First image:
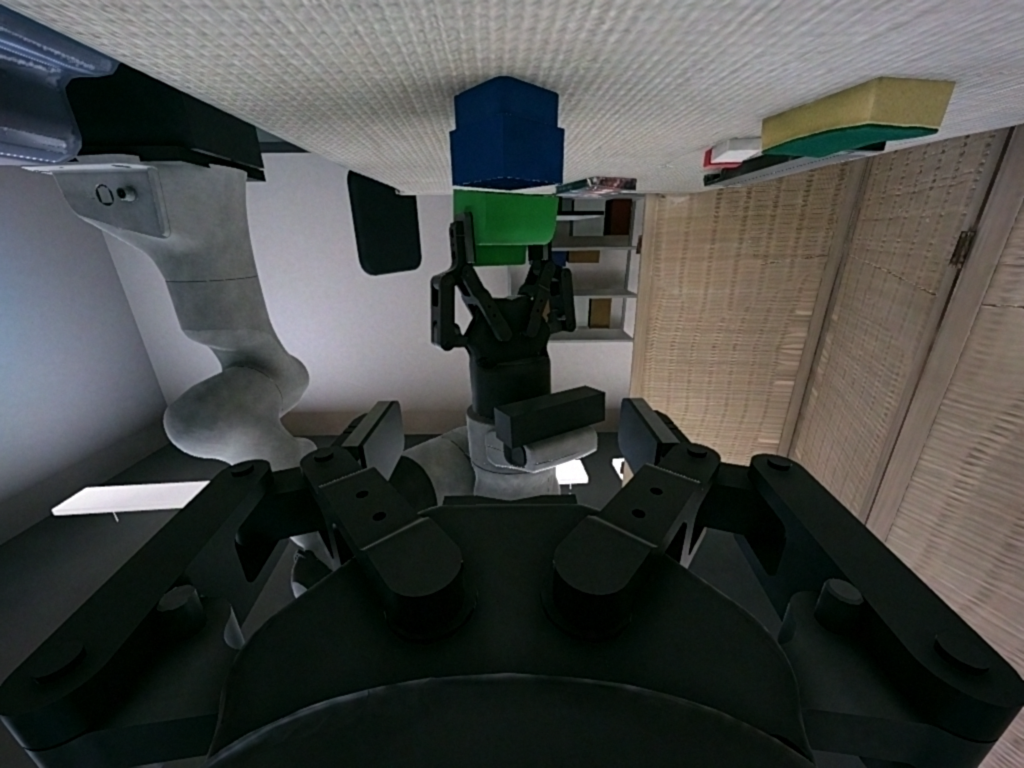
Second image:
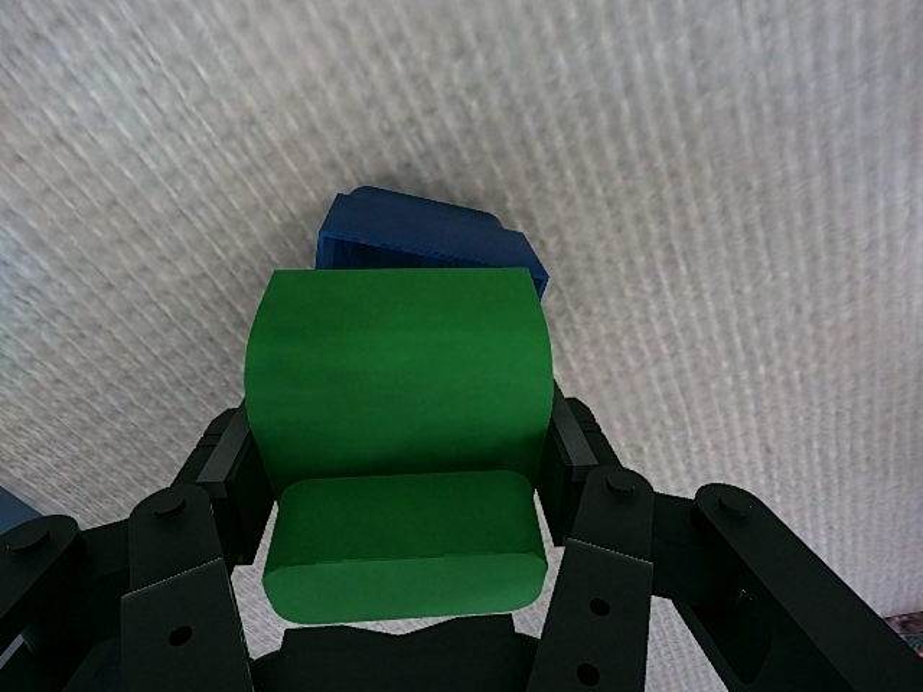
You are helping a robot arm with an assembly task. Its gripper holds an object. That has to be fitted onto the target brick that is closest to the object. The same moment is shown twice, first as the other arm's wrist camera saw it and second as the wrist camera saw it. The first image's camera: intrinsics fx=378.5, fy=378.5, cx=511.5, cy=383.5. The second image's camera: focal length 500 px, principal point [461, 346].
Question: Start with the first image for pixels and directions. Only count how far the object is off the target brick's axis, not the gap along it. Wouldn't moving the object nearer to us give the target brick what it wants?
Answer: No
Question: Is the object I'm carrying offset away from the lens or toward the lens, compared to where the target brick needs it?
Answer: It's offset toward the lens.
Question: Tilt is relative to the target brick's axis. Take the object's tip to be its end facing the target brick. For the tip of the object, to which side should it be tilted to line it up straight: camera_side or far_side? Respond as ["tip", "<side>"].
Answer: ["tip", "far_side"]
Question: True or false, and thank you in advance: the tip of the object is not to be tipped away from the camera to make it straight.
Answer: False
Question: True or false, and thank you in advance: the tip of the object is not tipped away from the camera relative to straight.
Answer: True
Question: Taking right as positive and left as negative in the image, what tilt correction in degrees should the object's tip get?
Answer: -4°
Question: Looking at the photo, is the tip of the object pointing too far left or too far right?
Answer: It's pointing too far right.
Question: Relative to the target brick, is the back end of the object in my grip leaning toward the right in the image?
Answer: No
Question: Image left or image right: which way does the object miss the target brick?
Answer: Image left
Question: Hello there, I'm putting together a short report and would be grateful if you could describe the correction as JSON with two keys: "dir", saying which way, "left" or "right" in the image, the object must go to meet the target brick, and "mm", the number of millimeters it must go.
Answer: {"dir": "right", "mm": 2}
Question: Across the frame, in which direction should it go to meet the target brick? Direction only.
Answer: right
